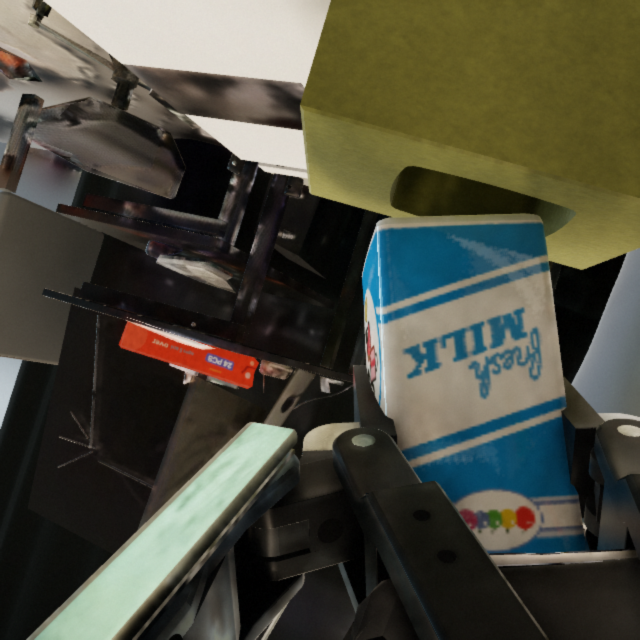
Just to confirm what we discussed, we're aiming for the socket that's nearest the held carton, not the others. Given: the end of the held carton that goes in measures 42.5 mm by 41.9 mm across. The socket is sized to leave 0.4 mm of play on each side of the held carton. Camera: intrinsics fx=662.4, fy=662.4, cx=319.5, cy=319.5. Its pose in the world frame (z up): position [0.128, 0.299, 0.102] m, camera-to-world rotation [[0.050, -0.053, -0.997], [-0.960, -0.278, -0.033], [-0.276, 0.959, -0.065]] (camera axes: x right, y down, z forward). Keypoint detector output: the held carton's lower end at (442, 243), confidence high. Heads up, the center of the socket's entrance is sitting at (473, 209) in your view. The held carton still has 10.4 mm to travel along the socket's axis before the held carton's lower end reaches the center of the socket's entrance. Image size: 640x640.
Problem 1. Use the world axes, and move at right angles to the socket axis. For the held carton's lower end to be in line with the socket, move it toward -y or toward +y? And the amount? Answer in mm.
4.9 mm -y
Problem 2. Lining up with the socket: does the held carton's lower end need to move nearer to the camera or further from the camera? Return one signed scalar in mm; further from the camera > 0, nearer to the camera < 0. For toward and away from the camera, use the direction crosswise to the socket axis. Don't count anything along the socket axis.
-0.3
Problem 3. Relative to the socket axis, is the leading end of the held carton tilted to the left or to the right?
left
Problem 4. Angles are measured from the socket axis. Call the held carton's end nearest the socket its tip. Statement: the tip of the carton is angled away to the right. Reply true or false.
false
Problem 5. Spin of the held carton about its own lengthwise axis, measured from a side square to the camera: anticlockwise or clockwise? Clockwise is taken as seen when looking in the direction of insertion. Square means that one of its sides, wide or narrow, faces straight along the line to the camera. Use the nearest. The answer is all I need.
clockwise
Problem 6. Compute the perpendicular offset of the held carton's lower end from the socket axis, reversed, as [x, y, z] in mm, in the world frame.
[1.2, -4.9, 0.0]
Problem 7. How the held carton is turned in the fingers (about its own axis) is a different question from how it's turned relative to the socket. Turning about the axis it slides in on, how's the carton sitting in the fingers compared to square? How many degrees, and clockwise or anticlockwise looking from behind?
2 degrees clockwise
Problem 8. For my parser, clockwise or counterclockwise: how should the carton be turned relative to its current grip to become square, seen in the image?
counterclockwise
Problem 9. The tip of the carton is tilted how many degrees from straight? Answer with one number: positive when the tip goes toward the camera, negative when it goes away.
-8°
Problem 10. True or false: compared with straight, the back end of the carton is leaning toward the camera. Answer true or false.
true
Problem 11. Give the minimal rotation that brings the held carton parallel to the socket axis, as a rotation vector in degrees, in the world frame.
[-18, -11, 0]
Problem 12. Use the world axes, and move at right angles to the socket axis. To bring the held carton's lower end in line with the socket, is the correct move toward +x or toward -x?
+x
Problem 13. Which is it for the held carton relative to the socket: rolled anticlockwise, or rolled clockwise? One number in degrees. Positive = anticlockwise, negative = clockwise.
0
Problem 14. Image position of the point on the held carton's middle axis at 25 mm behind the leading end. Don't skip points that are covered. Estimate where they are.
(451, 340)
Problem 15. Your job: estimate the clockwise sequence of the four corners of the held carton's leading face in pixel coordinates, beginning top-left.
(375, 215), (544, 209), (495, 266), (361, 271)
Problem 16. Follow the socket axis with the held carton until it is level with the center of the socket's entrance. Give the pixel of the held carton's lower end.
(453, 204)
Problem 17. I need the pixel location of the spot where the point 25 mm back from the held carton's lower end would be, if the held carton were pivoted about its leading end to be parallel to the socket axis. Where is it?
(416, 338)
